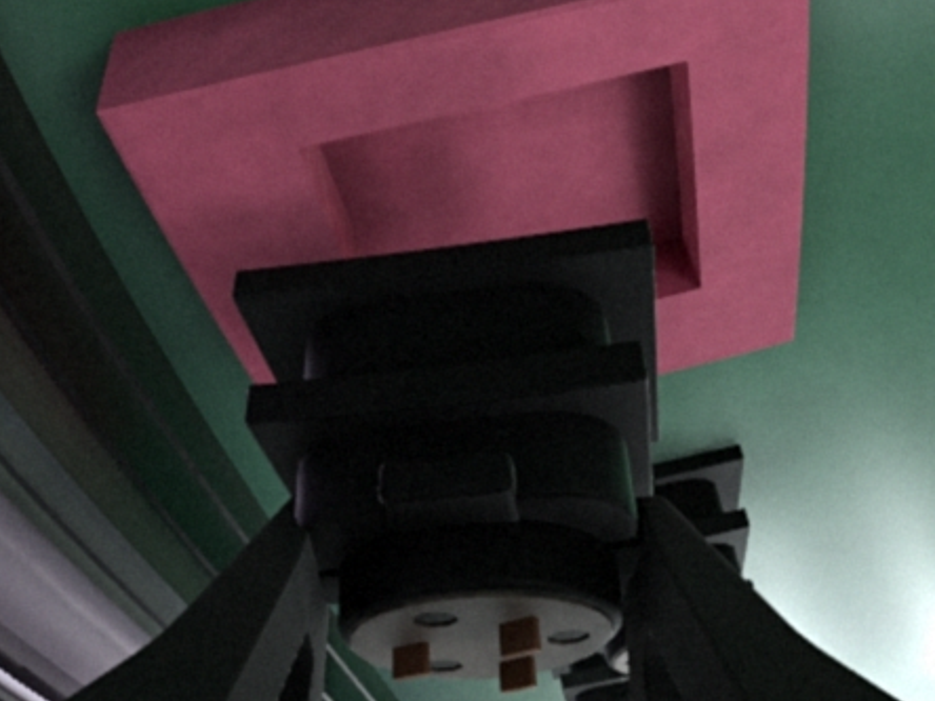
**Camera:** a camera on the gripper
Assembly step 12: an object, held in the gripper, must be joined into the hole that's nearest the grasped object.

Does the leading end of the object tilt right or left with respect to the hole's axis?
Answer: right

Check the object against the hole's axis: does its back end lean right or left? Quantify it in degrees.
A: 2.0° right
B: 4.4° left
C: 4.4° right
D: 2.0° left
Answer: B

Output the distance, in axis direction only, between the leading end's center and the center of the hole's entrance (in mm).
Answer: 17.0

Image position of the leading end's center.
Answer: (467, 356)

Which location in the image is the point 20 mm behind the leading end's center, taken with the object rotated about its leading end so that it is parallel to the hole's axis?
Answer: (488, 504)

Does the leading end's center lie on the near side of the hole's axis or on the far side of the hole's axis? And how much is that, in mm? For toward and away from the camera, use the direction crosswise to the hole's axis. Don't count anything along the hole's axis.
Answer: 1.9 mm to the far side

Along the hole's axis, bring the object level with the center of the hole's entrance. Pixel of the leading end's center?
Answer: (451, 250)

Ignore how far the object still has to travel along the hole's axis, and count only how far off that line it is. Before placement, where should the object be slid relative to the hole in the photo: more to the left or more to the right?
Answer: It should be slid more to the right.

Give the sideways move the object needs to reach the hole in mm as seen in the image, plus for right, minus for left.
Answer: +9.3 mm

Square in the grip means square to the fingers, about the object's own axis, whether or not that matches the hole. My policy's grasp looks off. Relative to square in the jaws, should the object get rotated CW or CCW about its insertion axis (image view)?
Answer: CW

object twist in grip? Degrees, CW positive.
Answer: -9.4°

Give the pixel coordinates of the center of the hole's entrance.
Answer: (521, 228)

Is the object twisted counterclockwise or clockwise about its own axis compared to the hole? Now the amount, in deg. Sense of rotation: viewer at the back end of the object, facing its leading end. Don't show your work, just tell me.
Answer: 2.2° clockwise

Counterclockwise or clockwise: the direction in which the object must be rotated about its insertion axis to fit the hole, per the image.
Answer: counterclockwise

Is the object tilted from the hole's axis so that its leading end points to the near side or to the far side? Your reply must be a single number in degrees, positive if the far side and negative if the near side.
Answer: -0.4

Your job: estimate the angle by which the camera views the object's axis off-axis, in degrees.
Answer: 55.2

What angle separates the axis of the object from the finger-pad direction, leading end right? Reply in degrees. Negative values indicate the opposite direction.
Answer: -2.7

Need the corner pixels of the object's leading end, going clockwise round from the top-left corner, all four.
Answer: (233, 269), (648, 215), (655, 418), (330, 456)
